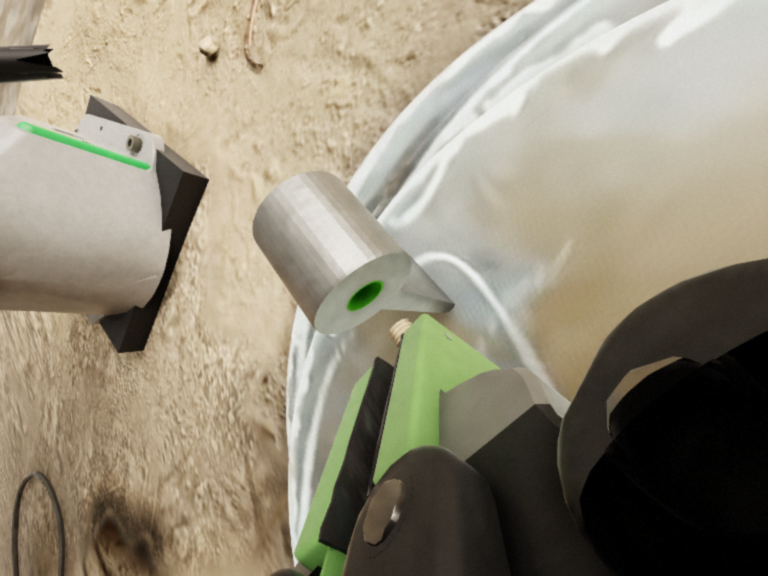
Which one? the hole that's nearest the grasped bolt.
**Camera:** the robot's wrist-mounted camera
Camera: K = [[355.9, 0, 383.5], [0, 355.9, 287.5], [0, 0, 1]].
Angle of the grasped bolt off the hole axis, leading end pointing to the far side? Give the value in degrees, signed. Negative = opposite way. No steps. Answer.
3
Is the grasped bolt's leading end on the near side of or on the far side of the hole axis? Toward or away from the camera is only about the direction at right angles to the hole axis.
far side
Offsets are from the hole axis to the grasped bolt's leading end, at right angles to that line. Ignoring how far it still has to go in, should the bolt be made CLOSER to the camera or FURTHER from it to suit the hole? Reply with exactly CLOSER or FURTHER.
CLOSER
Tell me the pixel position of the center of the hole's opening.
(365, 296)
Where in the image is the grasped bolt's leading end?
(398, 326)
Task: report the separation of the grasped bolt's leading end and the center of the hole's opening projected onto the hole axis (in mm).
8.7 mm
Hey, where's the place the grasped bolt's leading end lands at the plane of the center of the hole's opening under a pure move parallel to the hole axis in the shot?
(375, 297)
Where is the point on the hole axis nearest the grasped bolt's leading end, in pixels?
(388, 325)
